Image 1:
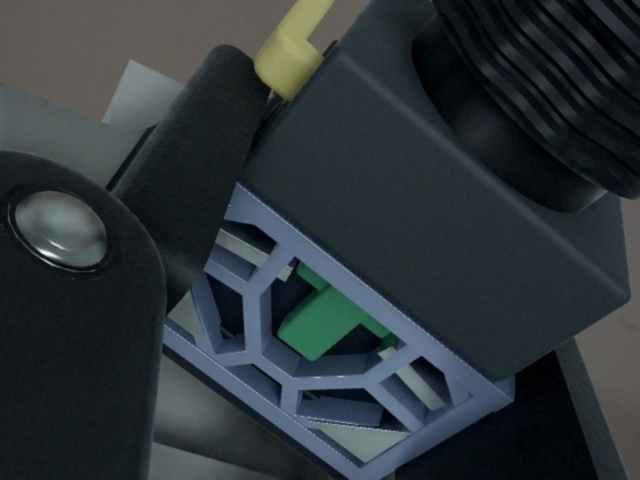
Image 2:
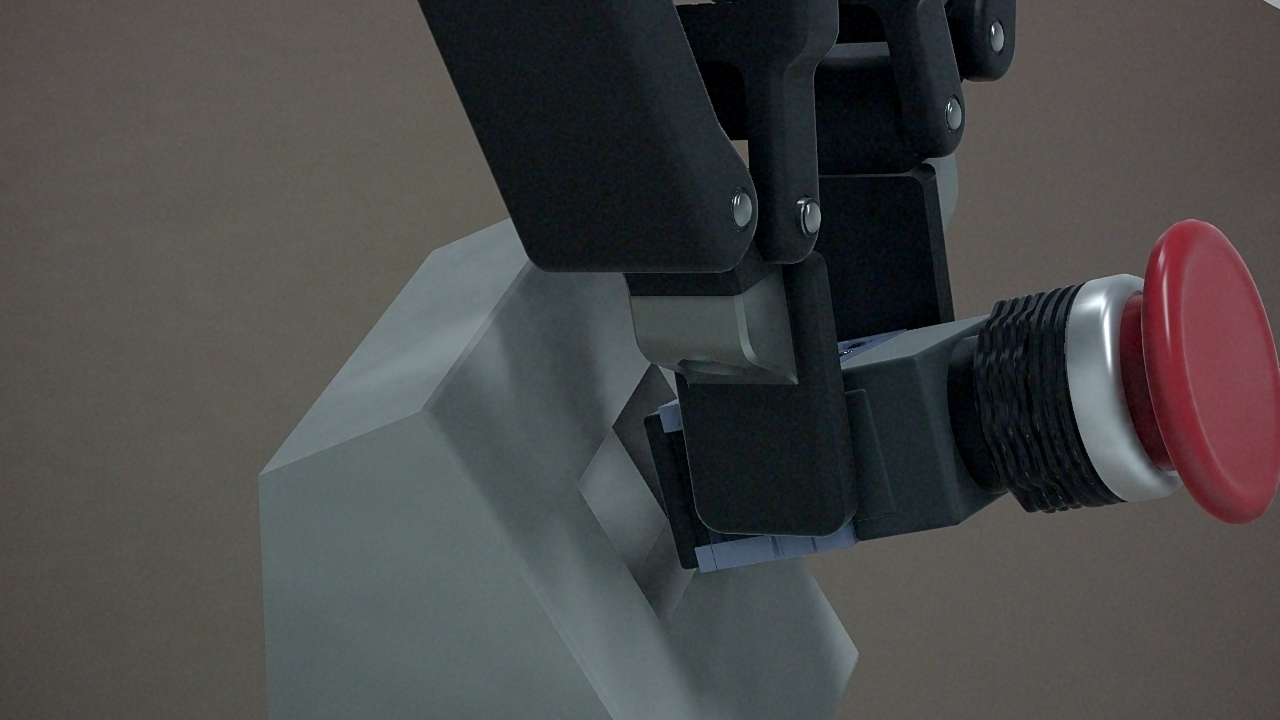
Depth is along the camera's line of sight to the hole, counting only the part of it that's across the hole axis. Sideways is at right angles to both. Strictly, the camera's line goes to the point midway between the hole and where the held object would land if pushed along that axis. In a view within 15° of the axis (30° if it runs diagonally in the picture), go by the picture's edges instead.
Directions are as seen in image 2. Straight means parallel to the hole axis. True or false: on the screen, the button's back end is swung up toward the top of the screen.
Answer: False
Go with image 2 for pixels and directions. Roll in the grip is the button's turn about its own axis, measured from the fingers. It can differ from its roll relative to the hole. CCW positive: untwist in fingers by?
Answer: +7°
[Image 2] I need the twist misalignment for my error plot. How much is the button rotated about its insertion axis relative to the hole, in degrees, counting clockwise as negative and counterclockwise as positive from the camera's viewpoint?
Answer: -18°
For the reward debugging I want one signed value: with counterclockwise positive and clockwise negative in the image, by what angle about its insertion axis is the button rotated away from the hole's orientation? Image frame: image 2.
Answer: -18°
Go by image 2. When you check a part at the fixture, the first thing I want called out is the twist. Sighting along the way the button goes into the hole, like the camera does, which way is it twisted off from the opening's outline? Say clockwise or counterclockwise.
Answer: clockwise
